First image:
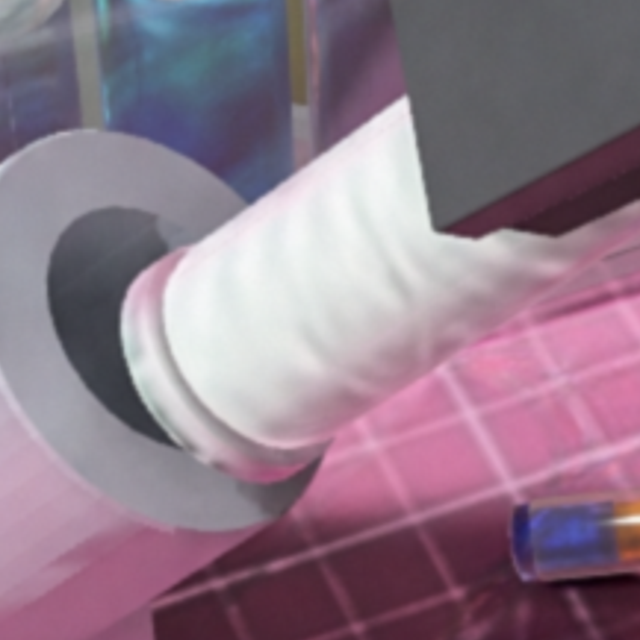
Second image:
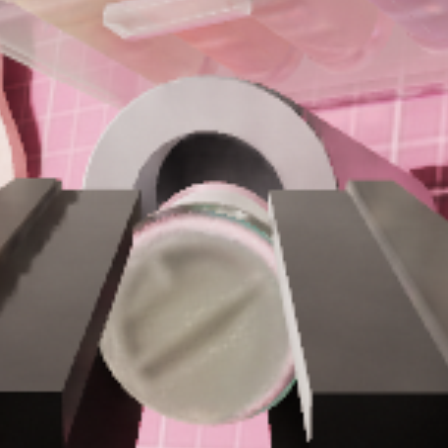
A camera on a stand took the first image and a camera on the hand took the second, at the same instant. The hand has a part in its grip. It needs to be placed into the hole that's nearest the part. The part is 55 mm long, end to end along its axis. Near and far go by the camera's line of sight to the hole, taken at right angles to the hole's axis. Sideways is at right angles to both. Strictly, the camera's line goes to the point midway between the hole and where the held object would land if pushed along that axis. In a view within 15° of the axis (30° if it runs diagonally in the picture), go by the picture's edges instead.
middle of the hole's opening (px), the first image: (159, 327)
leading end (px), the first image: (214, 376)
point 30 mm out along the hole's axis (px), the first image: (395, 162)
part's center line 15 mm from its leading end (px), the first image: (335, 286)
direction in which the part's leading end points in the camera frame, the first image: [-0.68, 0.48, 0.55]
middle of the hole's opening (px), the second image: (209, 211)
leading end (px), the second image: (218, 256)
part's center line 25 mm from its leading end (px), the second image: (211, 271)
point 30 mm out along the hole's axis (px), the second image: (184, 238)
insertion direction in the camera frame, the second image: [0.07, -0.23, 0.97]
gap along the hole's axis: 3 mm
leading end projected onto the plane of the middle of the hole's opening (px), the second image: (220, 252)
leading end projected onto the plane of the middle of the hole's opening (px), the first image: (189, 393)
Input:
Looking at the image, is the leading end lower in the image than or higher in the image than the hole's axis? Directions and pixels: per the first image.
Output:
lower
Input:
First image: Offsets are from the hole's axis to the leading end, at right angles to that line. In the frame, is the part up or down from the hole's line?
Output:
It's down from the line in the frame.
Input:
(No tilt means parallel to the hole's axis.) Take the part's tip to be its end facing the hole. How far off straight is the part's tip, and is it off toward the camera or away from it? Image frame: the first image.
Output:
4°, toward the camera
